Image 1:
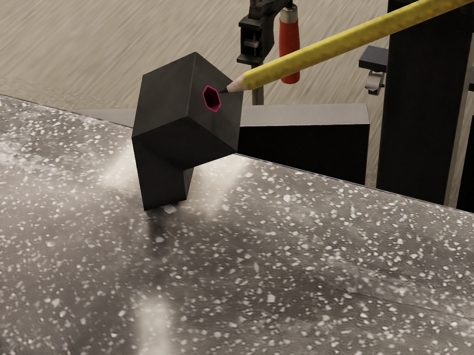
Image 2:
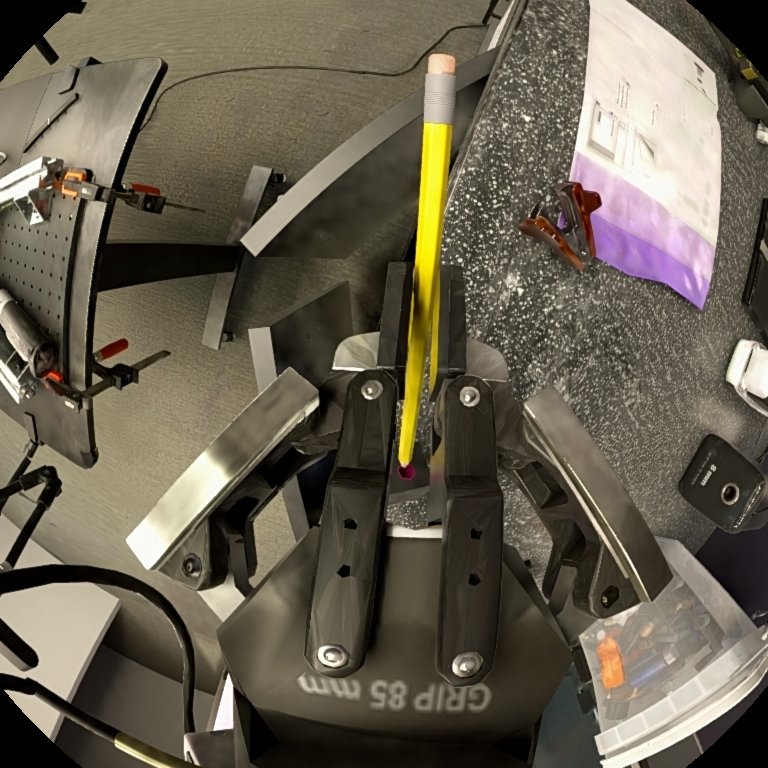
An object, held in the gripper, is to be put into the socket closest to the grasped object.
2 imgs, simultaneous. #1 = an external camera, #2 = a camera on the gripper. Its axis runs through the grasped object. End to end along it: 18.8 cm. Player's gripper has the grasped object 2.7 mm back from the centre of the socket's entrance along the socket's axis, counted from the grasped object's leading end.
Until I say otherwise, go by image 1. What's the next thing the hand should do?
Swing the object's tail end 13.6° to the near side, pivoting on its leading end. Move the object 1.0 mm toward the bottom of the picture and 2.2 mm to the near side. Then guide it straight in.
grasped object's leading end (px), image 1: (219, 92)
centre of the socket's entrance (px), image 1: (211, 98)
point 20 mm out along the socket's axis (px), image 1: (253, 82)
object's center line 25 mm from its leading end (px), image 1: (277, 69)
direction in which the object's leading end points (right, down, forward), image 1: [-0.87, 0.31, 0.38]
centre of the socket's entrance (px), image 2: (406, 471)
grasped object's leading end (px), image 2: (403, 468)
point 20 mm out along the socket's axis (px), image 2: (416, 457)
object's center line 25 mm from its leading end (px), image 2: (406, 445)
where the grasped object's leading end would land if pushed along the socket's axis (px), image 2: (402, 470)
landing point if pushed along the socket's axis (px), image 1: (214, 95)
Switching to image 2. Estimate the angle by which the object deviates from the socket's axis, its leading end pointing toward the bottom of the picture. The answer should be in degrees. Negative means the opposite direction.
6.6
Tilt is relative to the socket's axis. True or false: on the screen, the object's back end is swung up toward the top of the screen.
True
